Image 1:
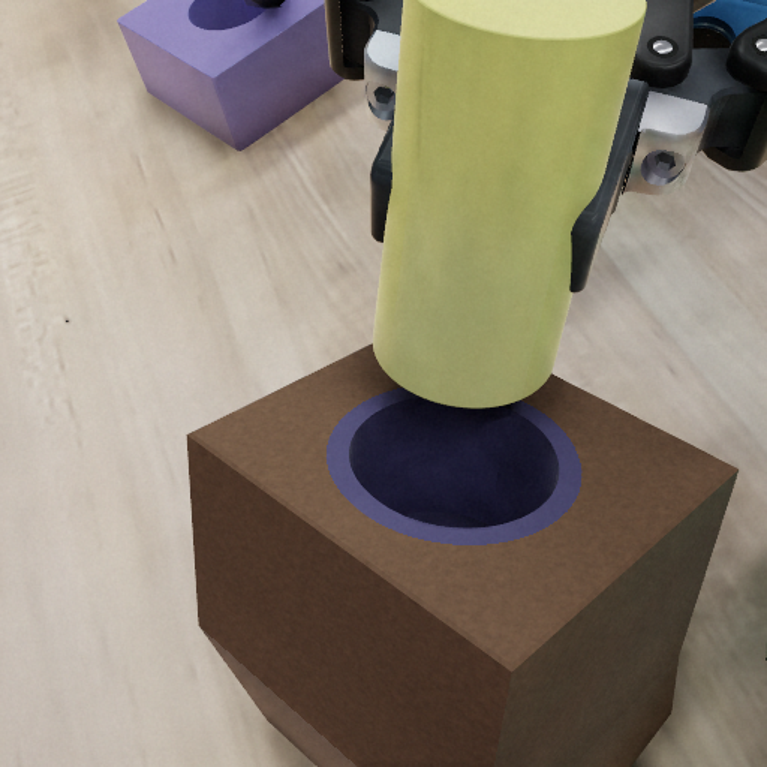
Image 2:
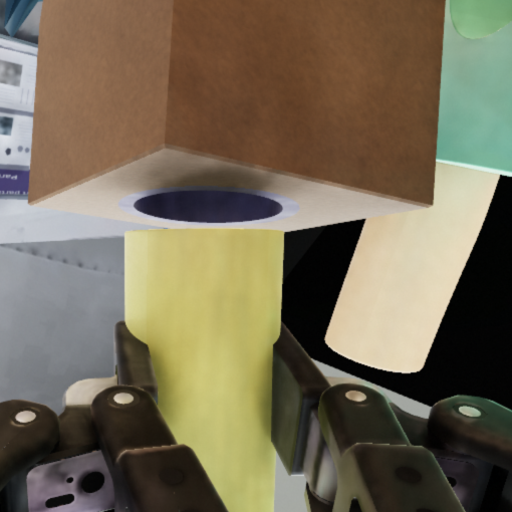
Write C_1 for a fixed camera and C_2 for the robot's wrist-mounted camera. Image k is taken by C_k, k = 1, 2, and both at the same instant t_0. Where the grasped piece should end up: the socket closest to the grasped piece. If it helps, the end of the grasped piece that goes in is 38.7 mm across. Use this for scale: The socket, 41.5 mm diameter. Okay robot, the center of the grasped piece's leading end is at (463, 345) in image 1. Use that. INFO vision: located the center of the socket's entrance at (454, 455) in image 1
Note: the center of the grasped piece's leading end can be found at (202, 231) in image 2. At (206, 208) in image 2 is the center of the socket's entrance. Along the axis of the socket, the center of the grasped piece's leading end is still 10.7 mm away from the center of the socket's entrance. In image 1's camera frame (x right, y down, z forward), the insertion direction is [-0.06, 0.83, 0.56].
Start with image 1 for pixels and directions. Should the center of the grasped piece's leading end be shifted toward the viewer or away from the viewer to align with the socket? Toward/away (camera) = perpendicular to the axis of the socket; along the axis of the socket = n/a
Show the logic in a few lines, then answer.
Image 1: leading end at (463, 345), socket at (454, 455)
Image 2: leading end at (202, 231), socket at (206, 208)
Let g be the gap along the axis, d the offset away from image 1's camera, and s the offset to the right in image 1
s ≈ -0.9 mm
In image 1 it looks 22.9 mm out along the axis: 0.79 g + 0.61 d = 22.9
In image 2 it looks 5.5 mm out along the axis: 0.98 g - 0.21 d = 5.5
Solving: g = 10.7 mm, d = 23.7 mm
Answer: toward
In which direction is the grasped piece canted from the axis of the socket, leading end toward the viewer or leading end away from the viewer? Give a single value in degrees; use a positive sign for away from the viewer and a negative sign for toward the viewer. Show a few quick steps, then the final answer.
If it were straight, the grasped piece would be seen about 59° from end-on
It's seen about 51° from end-on
Its back end leans 59 - 51 = 8° toward the viewer, so its leading end points away from the viewer
Answer: 8
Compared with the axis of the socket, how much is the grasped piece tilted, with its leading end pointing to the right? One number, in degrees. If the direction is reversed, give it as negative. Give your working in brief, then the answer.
Leading end at (463, 345)
50 mm back along its center line: (500, 127)
If it were straight, that would be at (491, 110)
The difference has a component of 10.8 px to the right
At about 5.64 px/mm, that's 10.8 / 5.64 = 1.9 mm
Its back end leans asin(1.9 / 50) = 2° that way, so its leading end points to the left
Answer: -2
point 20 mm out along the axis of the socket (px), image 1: (465, 369)
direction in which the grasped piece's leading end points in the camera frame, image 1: [-0.08, 0.74, 0.67]
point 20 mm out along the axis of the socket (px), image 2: (202, 279)
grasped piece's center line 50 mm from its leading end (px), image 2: (197, 431)
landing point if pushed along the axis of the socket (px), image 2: (204, 187)
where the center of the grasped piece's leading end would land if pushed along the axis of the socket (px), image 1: (458, 388)
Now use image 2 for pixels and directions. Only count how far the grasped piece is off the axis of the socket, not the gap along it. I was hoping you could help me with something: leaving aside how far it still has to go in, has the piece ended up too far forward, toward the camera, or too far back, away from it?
forward
